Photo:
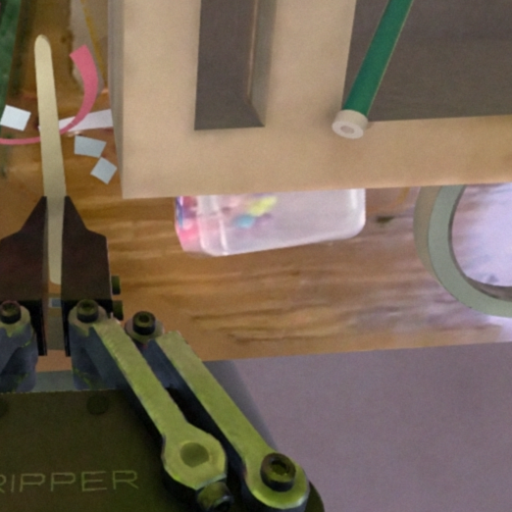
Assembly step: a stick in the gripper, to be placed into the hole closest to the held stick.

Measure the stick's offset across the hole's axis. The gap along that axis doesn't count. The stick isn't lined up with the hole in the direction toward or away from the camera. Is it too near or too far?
Too far
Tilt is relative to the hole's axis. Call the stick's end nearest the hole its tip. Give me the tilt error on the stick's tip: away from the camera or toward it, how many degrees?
Toward the camera, 6°
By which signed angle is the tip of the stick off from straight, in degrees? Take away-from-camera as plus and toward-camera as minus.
-6°
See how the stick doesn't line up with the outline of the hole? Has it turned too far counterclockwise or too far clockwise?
counterclockwise
